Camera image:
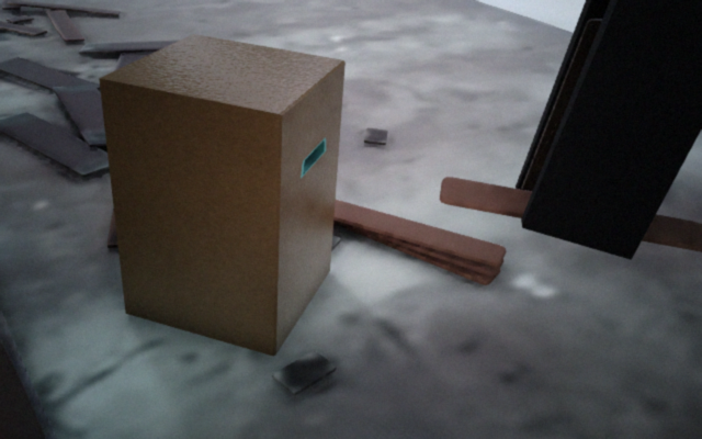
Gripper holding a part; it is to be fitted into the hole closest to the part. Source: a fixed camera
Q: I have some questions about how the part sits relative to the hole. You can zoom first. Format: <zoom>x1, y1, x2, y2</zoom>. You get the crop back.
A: <zoom>290, 50, 600, 360</zoom>
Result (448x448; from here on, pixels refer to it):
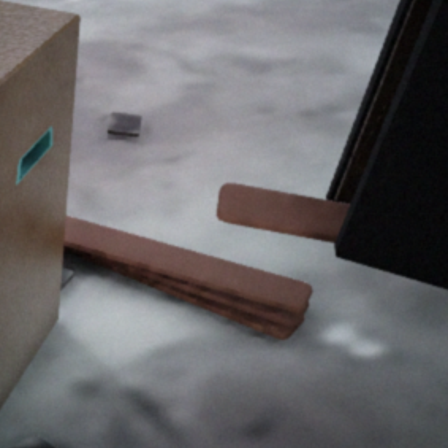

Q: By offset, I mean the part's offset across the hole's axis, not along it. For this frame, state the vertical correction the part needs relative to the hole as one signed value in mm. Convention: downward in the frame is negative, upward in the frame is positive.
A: +1.1 mm

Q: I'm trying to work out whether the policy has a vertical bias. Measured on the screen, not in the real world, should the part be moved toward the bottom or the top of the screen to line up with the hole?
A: Top
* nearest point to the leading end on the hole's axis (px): [214, 191]
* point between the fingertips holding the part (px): [405, 242]

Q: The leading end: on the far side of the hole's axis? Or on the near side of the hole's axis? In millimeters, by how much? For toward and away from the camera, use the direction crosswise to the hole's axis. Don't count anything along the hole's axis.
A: far side, 7.1 mm

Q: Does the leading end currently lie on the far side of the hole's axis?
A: yes

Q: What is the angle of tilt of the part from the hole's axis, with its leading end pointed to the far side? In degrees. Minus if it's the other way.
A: -9

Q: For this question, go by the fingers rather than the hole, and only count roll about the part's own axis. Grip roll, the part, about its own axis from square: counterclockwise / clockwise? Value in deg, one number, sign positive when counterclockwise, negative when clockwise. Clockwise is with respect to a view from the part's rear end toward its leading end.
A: 9
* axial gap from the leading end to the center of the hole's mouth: 31.7 mm
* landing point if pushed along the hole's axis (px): [46, 162]

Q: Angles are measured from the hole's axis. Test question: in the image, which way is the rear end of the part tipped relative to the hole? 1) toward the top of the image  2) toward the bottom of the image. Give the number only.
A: 1

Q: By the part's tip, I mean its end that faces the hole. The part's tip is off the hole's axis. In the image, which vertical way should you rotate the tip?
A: Up
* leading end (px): [218, 199]
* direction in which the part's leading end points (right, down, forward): [-0.98, -0.19, 0.08]
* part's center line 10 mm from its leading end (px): [276, 209]
